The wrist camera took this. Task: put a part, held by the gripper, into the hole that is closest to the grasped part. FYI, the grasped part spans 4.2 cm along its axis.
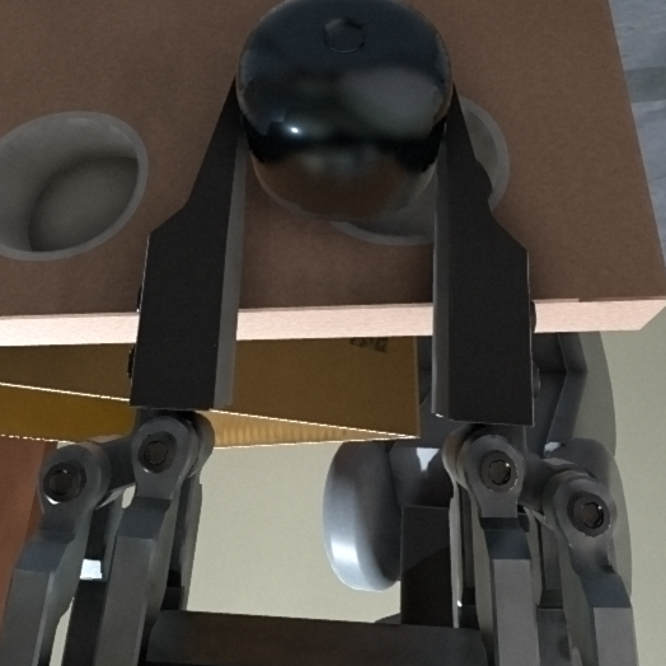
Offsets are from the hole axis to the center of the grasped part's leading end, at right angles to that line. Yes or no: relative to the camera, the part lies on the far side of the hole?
Yes
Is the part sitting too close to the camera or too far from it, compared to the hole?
Too far
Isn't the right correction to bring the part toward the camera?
Yes
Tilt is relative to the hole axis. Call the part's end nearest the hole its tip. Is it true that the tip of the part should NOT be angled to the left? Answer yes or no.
yes
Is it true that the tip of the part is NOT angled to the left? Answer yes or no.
no
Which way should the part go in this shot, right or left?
It should go right.
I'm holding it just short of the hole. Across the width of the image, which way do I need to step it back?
To the right.
